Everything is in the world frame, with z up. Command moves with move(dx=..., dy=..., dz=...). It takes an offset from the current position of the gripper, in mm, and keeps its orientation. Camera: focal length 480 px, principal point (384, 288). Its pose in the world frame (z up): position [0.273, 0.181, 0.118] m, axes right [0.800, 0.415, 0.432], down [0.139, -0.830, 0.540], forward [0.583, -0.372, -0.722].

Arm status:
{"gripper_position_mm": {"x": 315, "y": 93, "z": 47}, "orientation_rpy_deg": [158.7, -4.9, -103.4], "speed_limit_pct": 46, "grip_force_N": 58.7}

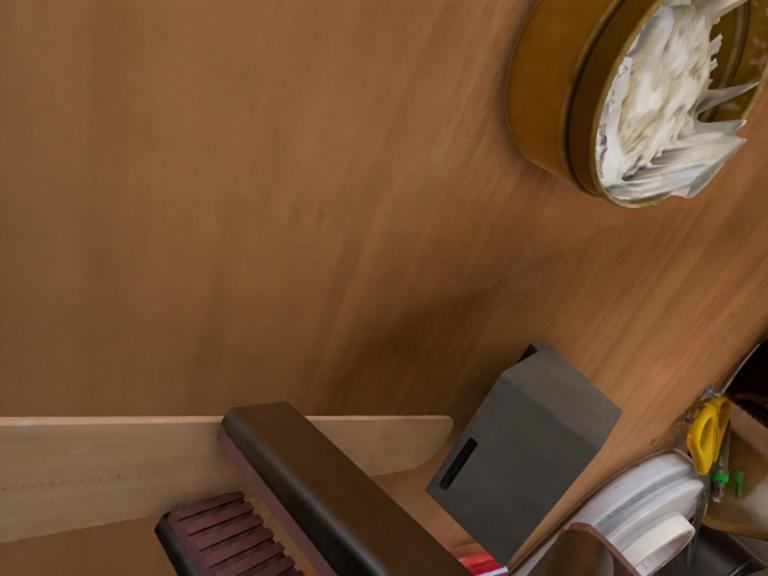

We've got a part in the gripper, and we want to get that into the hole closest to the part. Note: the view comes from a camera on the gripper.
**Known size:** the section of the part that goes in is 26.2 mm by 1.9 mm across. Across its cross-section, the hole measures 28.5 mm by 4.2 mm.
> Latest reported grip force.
58.7 N
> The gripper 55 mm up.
move(dx=0, dy=0, dz=55)
